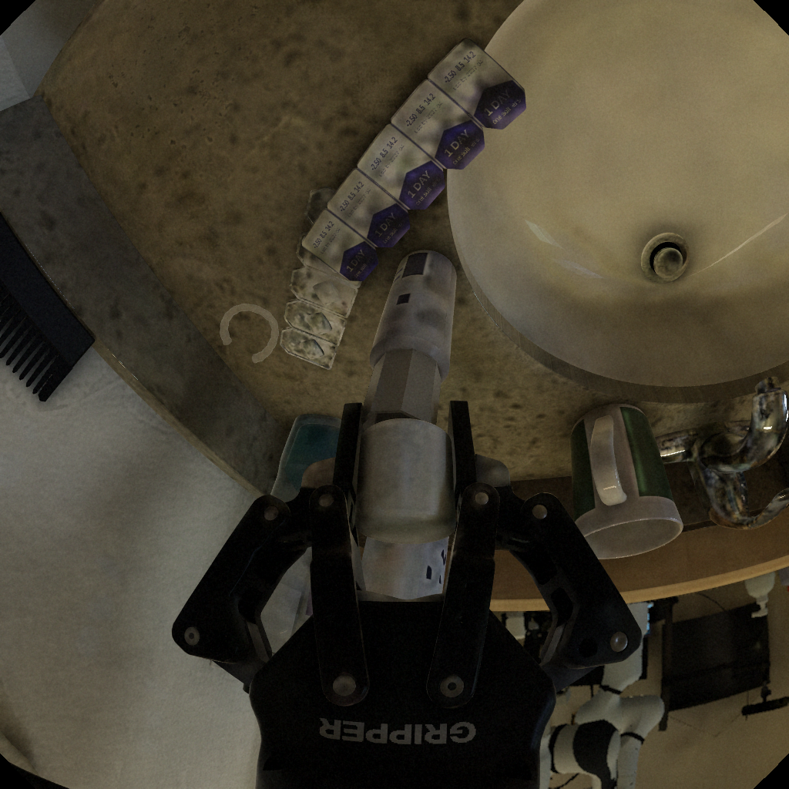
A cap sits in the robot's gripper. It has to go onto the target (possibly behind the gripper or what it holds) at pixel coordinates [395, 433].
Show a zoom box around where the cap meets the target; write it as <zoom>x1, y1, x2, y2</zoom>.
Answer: <zoom>310, 380, 490, 560</zoom>
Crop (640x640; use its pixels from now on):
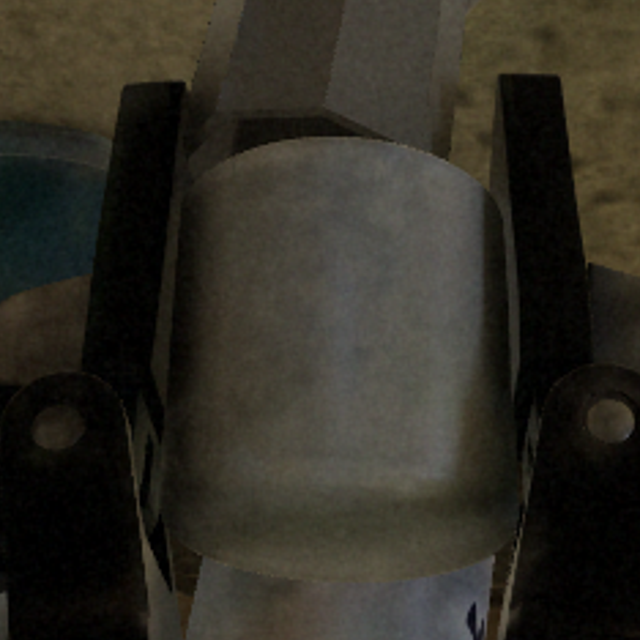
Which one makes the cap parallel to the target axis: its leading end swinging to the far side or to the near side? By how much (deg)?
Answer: 0°
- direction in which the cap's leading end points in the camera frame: [0.04, -0.77, 0.63]
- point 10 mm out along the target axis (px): (289, 267)
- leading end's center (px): (341, 219)
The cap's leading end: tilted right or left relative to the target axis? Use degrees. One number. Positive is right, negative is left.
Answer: -7
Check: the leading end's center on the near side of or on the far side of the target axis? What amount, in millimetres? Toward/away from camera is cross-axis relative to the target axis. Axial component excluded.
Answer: far side, 2 mm
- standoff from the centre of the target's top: 2 mm
